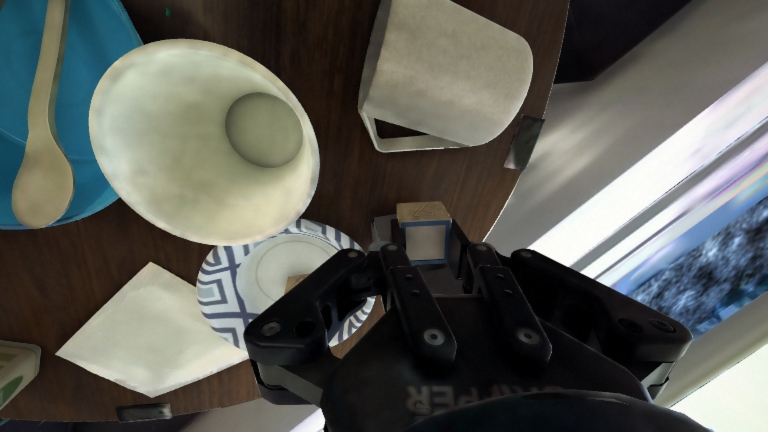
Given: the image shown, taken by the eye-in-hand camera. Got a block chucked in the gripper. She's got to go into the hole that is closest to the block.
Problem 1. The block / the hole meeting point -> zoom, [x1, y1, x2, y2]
[340, 170, 550, 380]
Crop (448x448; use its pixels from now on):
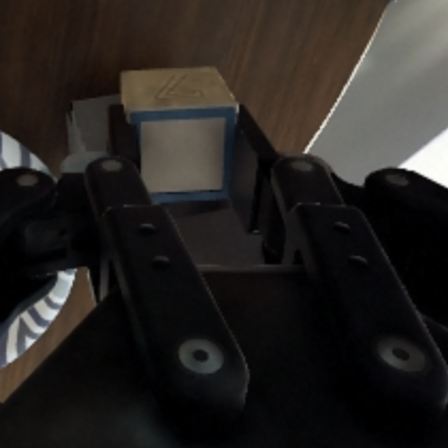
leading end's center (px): (174, 176)
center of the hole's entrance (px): (172, 181)
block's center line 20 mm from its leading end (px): (175, 117)
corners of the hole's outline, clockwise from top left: (117, 158), (200, 143), (233, 207), (140, 226)
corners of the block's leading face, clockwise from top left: (122, 154), (212, 150), (235, 201), (129, 206)
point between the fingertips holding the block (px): (173, 130)
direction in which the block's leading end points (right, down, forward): [0.04, 0.92, 0.40]
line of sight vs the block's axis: 59°
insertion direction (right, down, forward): [0.05, 0.78, 0.63]
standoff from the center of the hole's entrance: 22.9 mm
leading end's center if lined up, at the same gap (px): (175, 134)
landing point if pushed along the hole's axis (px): (171, 223)
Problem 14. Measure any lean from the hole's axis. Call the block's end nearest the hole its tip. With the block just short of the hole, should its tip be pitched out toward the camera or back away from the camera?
Back away from the camera
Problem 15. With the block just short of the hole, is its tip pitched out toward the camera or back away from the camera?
Out toward the camera
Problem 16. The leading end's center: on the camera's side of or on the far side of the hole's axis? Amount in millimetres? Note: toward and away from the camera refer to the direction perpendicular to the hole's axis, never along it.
18.8 mm to the camera's side
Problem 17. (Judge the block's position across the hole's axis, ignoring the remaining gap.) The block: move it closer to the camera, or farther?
Farther
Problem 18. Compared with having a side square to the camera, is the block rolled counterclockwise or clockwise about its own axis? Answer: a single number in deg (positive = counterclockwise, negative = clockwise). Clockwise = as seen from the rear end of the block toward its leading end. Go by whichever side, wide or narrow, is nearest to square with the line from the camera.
10
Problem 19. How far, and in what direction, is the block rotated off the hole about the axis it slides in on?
9 degrees clockwise
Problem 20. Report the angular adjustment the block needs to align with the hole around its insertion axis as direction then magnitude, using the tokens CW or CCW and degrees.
CCW 9
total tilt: 16°
